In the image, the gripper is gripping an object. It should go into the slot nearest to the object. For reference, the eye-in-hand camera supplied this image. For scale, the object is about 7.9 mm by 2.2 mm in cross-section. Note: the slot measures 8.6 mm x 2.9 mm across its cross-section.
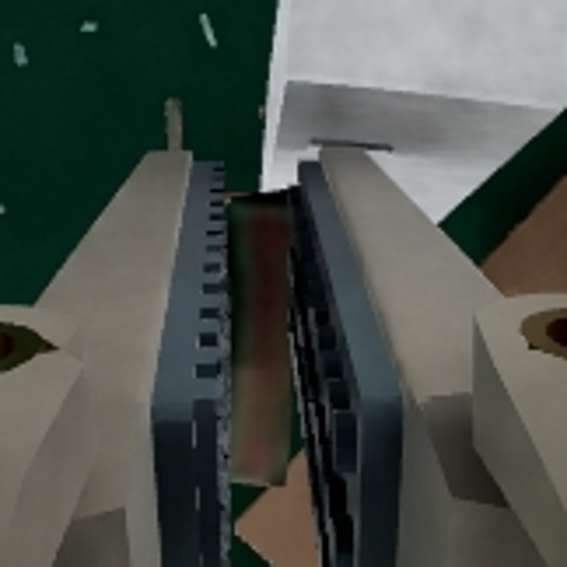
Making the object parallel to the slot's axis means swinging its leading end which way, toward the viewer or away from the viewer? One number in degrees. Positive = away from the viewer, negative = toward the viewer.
0

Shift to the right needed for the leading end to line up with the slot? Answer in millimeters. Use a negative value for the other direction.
+7.8

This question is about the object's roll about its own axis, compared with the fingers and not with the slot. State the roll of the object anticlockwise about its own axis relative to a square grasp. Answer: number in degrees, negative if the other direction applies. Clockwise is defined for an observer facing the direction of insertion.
+15

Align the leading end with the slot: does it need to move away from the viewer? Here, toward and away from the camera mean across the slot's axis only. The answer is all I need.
yes

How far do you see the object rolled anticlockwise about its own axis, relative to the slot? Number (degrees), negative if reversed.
+16

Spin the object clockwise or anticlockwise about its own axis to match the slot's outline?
clockwise
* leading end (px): (271, 186)
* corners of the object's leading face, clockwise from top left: (230, 183), (307, 185), (312, 189), (236, 187)
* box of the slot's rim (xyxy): [308, 137, 395, 152]
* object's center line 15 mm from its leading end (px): (259, 336)
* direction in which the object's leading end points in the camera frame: [0.08, -1.00, -0.04]
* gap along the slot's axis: 5.6 mm
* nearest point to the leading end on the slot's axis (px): (348, 197)
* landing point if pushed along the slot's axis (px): (275, 132)
